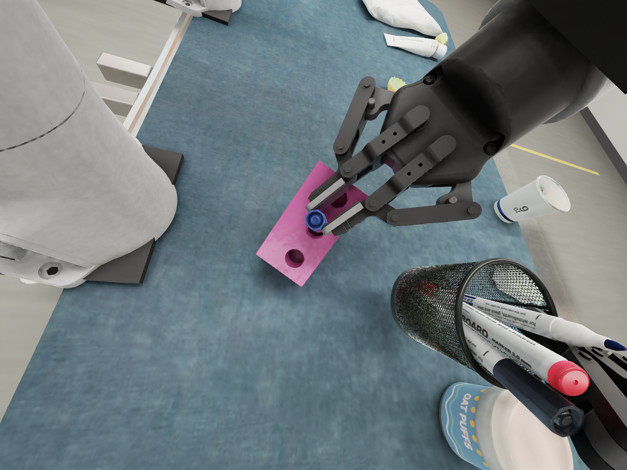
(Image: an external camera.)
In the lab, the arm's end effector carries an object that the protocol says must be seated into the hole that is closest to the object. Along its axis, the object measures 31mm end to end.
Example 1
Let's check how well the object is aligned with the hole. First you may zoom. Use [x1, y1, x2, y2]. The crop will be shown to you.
[280, 170, 380, 270]
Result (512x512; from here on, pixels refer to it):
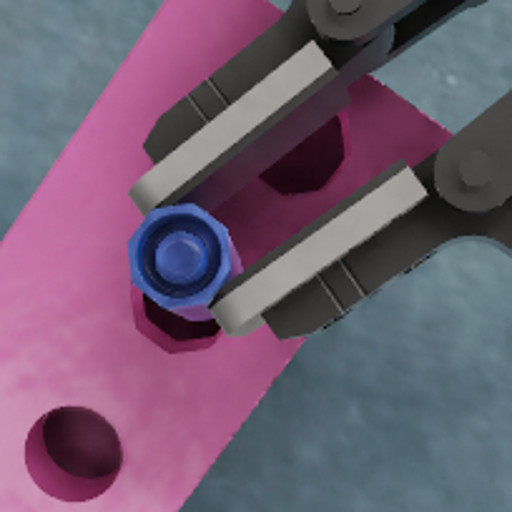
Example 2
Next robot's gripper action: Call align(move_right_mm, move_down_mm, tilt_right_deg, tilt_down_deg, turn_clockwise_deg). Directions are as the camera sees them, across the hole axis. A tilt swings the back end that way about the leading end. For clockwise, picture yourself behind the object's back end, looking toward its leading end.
align(-4.5, 5.5, 3, 11, 0)
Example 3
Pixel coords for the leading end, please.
(201, 278)
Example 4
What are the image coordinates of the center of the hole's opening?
(182, 301)
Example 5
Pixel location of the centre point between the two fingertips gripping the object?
(225, 240)
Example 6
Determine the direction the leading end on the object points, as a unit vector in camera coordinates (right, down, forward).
[0.14, 0.07, 0.99]
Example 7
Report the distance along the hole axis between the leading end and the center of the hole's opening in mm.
Can't tell exactly from nearly end-on: probably 0 to 17 mm. A look from the side would settle it.
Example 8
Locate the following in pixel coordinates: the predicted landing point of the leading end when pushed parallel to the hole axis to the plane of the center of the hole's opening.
(205, 273)
